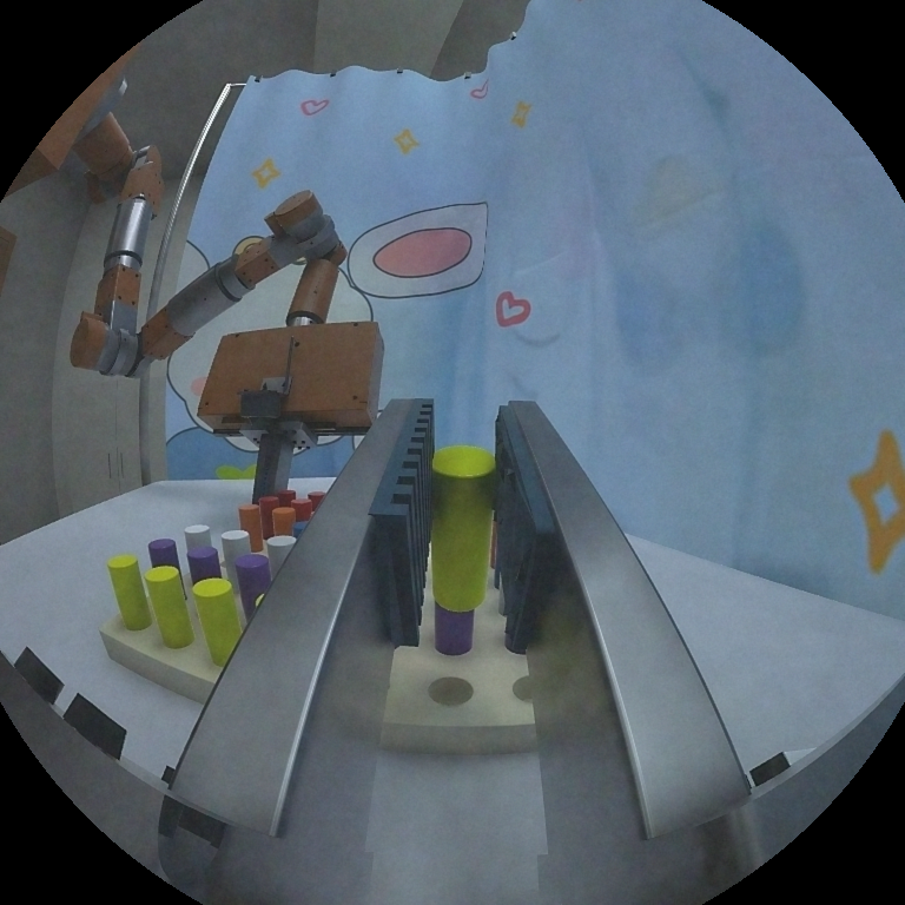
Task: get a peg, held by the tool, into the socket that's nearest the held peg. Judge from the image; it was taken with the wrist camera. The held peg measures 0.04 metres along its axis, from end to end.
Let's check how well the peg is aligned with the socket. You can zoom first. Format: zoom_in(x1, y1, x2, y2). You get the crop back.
zoom_in(170, 390, 610, 830)
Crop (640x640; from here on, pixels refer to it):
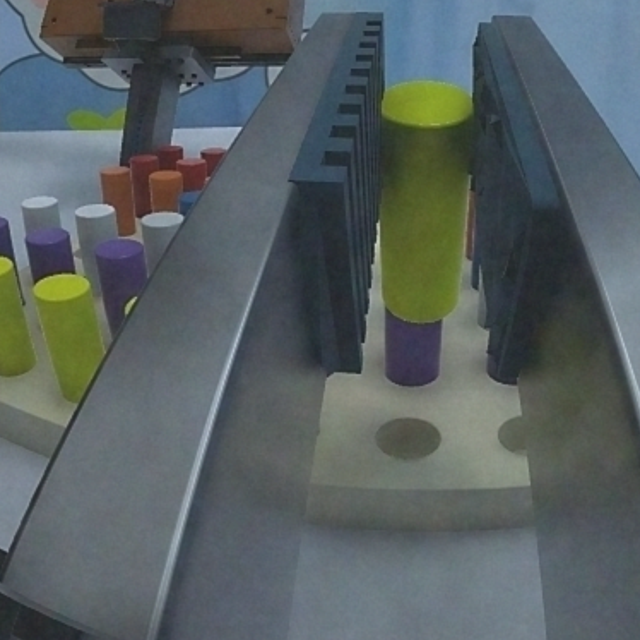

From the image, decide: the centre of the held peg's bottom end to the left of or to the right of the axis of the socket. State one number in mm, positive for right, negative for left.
1.8

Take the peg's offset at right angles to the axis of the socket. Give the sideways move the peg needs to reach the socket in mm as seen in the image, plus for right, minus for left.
-1.8 mm

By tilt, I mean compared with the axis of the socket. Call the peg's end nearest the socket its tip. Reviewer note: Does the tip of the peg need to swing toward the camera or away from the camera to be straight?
The tip needs to swing 21° toward the camera.

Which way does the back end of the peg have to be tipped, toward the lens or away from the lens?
Away from the lens
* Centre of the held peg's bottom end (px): (420, 294)
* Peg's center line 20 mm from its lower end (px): (423, 212)
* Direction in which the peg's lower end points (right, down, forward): [-0.01, 0.90, 0.44]
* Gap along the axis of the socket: 36.6 mm
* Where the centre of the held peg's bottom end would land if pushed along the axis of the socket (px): (416, 437)
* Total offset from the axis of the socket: 1.8 mm
